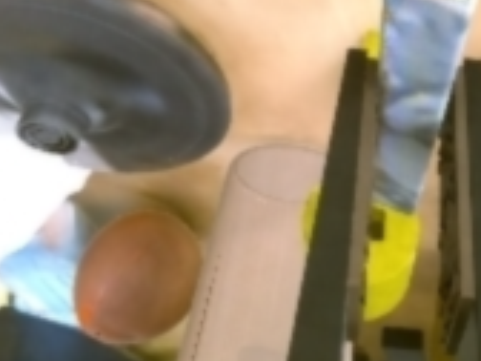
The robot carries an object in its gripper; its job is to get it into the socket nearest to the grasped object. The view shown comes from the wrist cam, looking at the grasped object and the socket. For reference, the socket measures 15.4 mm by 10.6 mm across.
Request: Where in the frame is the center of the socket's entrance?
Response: (361, 222)

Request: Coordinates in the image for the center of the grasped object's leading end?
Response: (394, 194)

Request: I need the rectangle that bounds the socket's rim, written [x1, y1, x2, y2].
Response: [335, 203, 386, 241]

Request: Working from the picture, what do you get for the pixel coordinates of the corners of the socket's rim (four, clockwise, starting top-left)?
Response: (338, 203), (386, 208), (384, 241), (335, 236)

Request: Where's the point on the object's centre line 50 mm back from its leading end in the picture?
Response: (406, 131)

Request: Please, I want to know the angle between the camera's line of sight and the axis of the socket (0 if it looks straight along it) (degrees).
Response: 24 deg

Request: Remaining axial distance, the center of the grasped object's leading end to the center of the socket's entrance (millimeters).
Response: 29 mm

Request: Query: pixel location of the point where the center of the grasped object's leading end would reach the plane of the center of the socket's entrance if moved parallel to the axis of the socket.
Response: (388, 237)

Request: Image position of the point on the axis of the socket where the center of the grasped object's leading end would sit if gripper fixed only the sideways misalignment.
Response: (364, 178)

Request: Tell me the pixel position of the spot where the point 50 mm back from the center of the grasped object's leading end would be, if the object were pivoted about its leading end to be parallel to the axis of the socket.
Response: (409, 96)

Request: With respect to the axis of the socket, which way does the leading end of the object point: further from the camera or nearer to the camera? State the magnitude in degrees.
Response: Further, 10 deg

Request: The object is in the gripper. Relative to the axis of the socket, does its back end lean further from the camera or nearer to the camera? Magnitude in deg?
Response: Nearer, 10 deg

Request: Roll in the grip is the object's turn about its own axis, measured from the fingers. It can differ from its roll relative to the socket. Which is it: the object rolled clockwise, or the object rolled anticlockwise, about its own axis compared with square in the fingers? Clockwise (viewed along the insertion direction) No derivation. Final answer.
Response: Clockwise

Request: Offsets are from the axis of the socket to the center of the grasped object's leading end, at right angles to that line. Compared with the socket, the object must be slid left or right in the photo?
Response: Left

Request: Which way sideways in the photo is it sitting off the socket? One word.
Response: right

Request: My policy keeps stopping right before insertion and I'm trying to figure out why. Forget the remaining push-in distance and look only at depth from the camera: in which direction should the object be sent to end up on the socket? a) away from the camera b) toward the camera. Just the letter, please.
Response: a

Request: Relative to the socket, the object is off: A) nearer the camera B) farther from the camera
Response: A

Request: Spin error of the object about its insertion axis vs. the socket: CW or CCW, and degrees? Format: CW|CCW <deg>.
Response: CW 15

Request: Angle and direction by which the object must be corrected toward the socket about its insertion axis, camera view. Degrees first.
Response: 15° counterclockwise
